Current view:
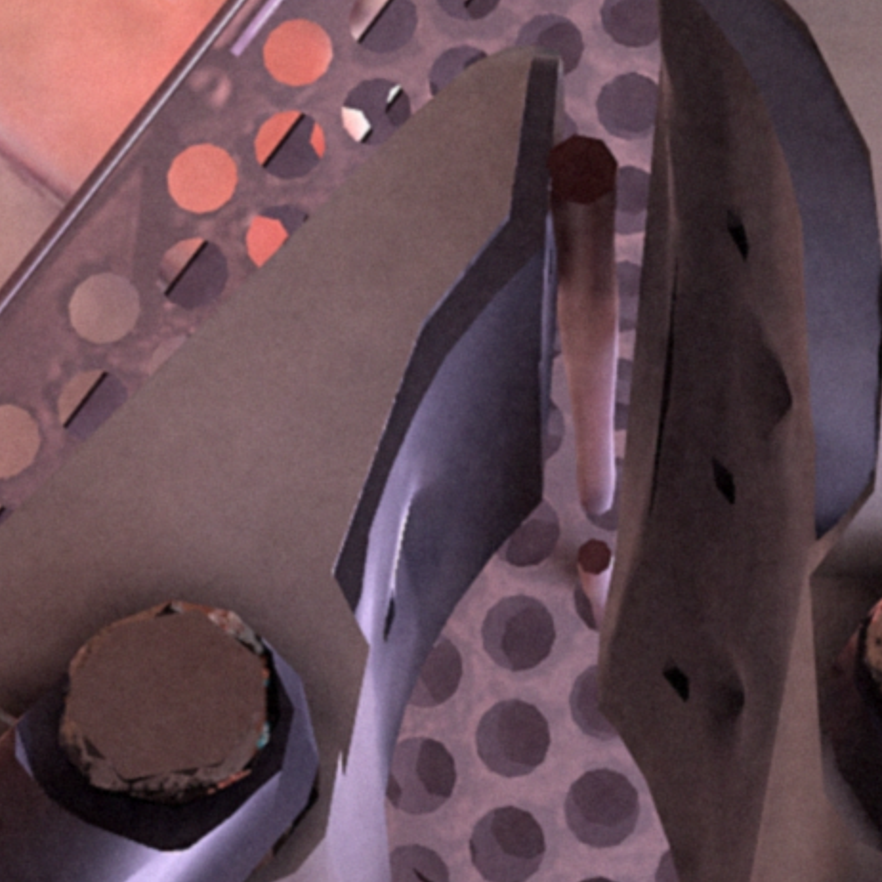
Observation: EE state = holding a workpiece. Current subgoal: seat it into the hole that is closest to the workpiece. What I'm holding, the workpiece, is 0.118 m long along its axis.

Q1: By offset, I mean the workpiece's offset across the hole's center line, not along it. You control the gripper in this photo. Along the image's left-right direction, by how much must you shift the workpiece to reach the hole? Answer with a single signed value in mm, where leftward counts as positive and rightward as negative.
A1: -2 mm
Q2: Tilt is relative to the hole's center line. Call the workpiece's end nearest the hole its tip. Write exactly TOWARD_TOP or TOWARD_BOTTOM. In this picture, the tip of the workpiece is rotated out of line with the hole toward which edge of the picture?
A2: TOWARD_BOTTOM
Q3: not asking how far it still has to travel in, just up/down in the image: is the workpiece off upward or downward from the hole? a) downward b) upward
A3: a
